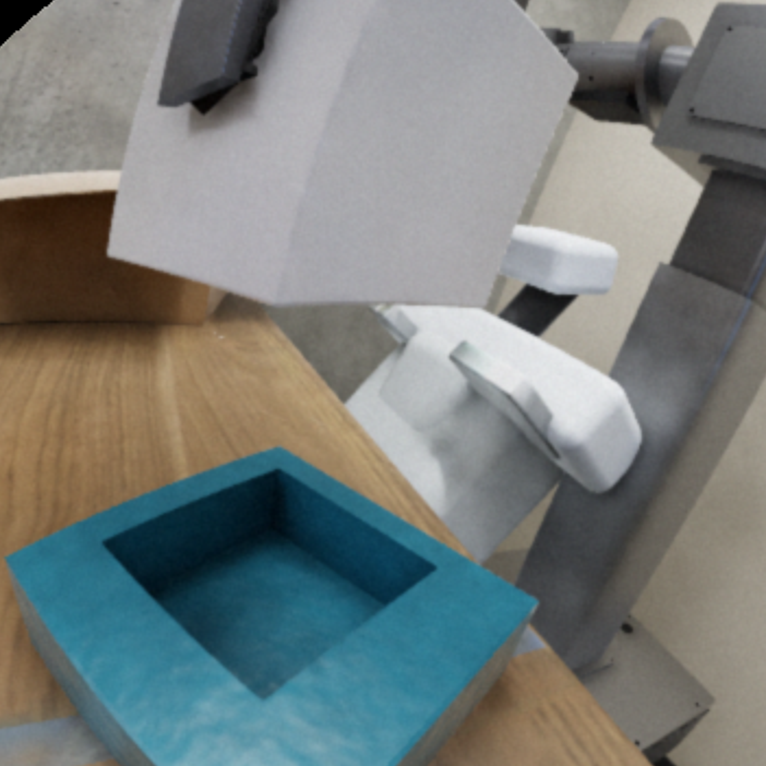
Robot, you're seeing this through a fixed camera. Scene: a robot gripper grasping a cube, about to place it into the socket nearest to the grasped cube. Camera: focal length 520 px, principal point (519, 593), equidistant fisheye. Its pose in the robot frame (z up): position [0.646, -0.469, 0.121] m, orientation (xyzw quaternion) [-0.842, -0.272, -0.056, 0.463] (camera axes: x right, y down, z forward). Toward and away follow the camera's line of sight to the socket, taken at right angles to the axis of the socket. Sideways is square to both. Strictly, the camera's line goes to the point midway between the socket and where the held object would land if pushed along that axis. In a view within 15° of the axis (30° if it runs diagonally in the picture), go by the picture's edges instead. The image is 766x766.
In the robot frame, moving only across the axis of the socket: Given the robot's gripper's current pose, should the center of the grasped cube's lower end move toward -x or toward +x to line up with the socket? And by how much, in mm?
+x, 9 mm

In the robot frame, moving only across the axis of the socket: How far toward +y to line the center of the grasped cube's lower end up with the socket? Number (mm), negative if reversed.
-2

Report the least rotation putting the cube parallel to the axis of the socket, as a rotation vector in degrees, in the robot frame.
[-1, 0, 0]

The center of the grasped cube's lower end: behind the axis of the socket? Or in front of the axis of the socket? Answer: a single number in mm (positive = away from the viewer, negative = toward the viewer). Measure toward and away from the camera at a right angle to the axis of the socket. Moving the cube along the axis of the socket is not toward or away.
8

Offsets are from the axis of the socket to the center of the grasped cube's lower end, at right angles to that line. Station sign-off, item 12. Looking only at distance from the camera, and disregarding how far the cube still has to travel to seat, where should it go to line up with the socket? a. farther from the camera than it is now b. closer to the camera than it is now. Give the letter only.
b

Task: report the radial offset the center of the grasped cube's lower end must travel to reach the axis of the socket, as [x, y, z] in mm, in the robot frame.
[8.6, -2.0, 0.0]

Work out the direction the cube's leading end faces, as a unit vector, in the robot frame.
[0.00, 0.01, -1.00]

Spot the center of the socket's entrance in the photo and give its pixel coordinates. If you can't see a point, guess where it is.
(269, 554)

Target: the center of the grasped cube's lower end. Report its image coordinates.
(295, 271)

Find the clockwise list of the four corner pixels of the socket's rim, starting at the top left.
(100, 542), (279, 468), (438, 567), (262, 701)

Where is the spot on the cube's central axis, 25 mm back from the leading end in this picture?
(325, 165)

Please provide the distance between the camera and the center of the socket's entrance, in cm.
14.7 cm

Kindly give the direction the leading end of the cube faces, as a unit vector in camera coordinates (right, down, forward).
[-0.34, 0.75, 0.57]

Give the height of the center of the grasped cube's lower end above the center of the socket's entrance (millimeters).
73 mm

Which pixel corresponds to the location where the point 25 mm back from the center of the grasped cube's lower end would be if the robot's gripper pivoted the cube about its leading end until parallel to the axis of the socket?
(326, 165)

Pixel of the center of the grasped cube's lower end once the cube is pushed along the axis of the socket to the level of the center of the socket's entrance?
(255, 536)
